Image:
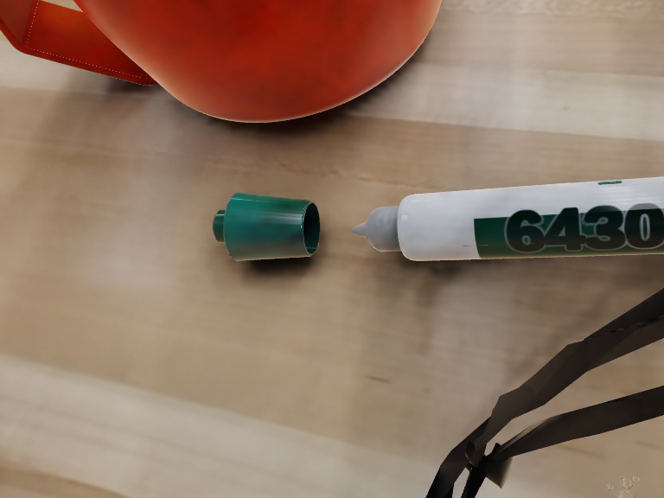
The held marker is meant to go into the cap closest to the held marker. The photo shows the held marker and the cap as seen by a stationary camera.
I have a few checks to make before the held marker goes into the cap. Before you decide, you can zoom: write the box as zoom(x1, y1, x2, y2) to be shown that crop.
zoom(280, 50, 550, 320)
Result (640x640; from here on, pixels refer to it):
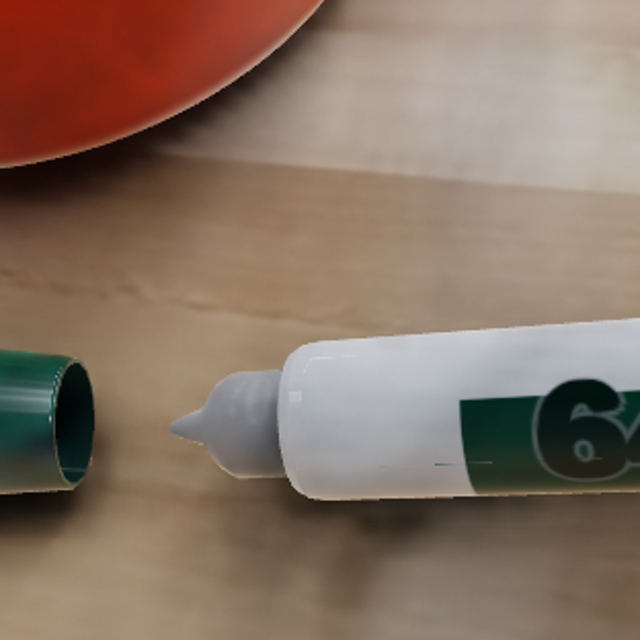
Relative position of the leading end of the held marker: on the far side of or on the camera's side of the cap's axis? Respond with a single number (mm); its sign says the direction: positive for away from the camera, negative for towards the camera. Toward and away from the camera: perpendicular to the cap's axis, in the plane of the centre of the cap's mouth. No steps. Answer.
0
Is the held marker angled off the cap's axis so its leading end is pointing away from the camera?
Yes
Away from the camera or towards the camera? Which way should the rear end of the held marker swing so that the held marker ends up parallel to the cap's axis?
Away
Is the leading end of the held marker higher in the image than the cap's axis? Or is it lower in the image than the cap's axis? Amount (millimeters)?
0 mm
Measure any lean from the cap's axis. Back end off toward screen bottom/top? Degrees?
Toward screen top, 4°
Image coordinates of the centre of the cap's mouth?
(75, 423)
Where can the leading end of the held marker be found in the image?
(171, 428)
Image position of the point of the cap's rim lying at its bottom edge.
(73, 484)
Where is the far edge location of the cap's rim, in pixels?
(93, 423)
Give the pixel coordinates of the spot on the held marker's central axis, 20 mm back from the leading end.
(343, 419)
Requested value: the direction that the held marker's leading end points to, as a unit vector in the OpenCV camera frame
[-0.92, 0.04, 0.38]
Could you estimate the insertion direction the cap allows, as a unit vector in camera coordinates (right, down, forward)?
[-0.96, -0.03, 0.29]
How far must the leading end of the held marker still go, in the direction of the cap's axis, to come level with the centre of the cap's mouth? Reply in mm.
12 mm
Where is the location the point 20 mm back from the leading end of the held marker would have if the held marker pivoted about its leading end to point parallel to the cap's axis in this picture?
(347, 432)
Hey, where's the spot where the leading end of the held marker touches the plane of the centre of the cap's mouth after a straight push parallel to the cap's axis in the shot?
(74, 426)
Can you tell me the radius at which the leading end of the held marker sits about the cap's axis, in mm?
0 mm
